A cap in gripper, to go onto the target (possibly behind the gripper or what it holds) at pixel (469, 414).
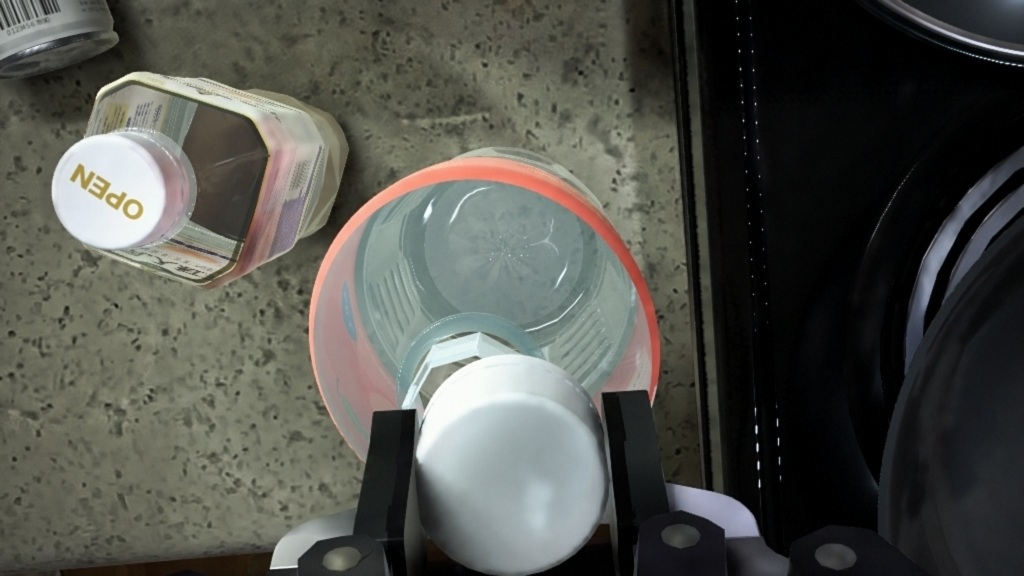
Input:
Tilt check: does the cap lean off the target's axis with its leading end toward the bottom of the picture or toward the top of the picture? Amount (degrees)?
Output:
Up, 4°
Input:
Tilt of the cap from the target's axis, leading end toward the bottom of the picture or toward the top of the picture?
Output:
Up
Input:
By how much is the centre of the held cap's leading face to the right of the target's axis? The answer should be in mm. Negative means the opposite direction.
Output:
8.2
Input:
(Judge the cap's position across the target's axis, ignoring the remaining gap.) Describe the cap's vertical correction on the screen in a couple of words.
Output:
Move it down
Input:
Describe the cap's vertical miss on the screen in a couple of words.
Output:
Too far up
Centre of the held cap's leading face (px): [511, 442]
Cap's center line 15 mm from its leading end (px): [509, 475]
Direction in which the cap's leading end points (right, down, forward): [0.03, -0.21, 0.98]
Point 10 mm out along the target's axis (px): [467, 427]
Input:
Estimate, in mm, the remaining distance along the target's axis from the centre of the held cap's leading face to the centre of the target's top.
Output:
Hard to tell when looking along the axis: about 7 to 31 mm. A side view would settle it.
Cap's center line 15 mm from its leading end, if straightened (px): [510, 468]
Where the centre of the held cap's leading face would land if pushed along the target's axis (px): [512, 406]
